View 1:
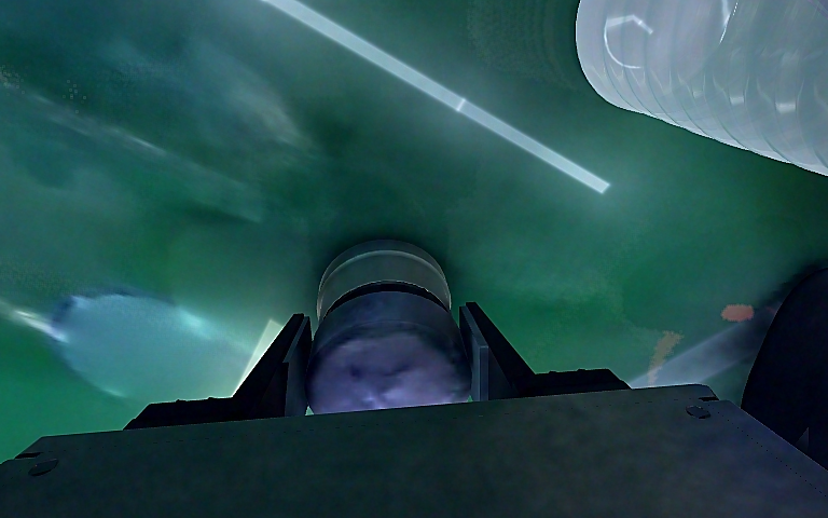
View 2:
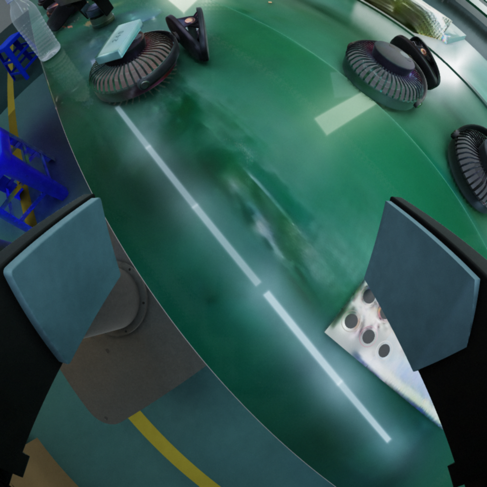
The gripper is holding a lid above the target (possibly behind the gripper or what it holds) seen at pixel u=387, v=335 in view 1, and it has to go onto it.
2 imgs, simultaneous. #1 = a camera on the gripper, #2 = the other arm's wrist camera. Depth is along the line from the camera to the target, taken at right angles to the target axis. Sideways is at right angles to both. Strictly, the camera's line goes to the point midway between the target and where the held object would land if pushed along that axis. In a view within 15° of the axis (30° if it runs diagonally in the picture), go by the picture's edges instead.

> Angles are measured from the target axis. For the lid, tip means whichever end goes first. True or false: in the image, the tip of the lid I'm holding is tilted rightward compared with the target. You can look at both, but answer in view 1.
True
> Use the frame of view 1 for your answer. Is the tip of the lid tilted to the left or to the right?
The tip is tilted to the right.
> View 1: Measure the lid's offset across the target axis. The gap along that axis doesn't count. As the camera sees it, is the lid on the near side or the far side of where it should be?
the far side
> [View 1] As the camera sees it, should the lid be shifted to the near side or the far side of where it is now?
the near side
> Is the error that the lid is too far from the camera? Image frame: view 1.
Yes
